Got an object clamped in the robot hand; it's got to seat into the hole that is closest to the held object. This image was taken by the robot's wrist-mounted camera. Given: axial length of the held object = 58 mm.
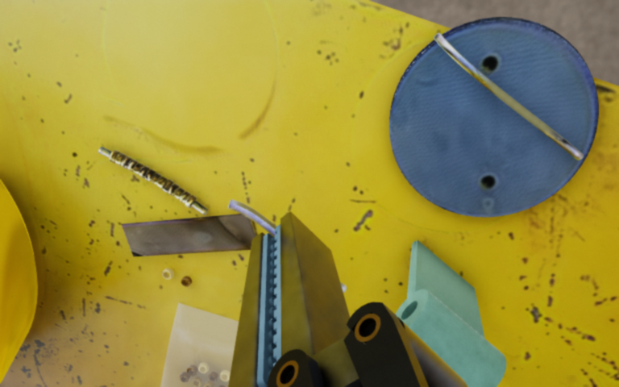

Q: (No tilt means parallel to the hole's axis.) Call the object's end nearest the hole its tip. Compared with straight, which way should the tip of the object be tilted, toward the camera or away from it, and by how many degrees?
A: Toward the camera, 23°

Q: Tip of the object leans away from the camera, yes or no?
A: Yes

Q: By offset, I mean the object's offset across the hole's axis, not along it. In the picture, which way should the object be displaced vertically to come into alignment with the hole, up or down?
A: Up

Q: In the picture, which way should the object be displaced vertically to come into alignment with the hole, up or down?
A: Up
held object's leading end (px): [344, 289]
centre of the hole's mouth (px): [409, 310]
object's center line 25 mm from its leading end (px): [300, 254]
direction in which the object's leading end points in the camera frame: [0.67, 0.61, 0.43]
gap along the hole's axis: 25.0 mm
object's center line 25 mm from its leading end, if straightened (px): [294, 248]
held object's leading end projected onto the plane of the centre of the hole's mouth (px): [393, 330]
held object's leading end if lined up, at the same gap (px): [360, 269]
